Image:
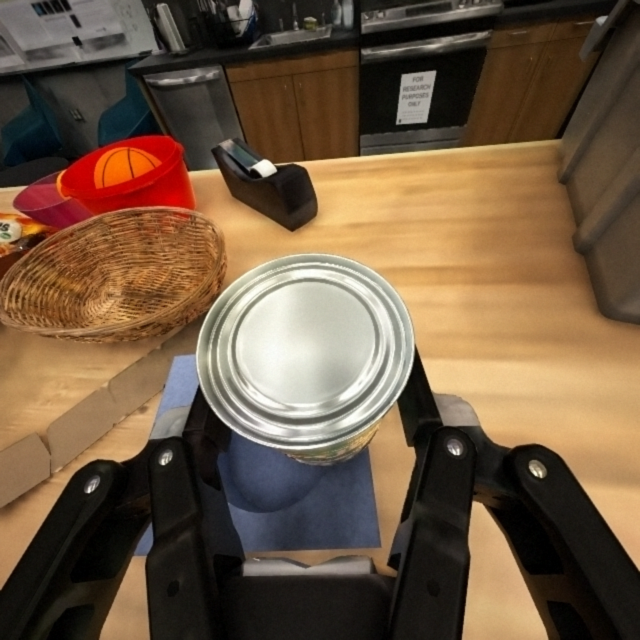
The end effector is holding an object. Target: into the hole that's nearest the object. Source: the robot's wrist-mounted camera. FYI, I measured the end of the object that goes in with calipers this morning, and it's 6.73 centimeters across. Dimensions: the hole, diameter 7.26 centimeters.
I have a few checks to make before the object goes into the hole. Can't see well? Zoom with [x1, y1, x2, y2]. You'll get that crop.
[170, 250, 530, 610]
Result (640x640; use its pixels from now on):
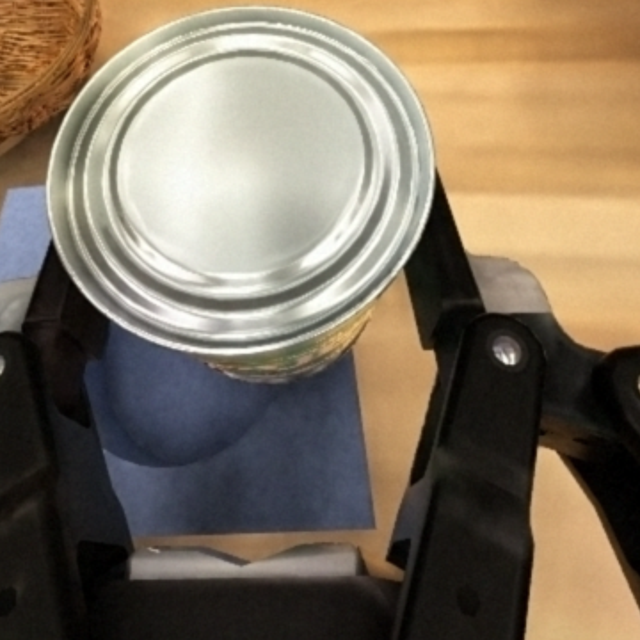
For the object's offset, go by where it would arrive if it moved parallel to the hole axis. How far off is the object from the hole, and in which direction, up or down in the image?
15.7 mm up
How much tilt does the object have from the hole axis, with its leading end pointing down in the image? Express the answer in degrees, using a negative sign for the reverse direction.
-3
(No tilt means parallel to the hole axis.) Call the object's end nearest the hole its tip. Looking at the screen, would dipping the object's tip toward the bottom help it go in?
Yes
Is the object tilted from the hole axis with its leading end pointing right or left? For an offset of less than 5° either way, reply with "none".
none
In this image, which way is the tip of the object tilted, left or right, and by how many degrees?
Left, 2 degrees
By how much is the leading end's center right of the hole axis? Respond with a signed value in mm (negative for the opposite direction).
29.3
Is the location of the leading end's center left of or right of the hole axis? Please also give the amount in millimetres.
29.3 mm right
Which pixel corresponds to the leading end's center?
[269, 261]
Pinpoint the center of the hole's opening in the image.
[177, 321]
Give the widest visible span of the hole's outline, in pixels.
263
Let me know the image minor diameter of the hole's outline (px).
222
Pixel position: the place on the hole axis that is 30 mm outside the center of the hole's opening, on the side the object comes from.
[145, 295]
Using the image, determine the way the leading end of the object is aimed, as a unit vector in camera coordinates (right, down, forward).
[0.08, 0.52, 0.85]
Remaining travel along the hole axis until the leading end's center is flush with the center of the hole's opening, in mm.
5.6 mm
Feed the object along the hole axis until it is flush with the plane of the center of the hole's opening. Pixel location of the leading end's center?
[271, 267]
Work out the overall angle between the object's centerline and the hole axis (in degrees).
4
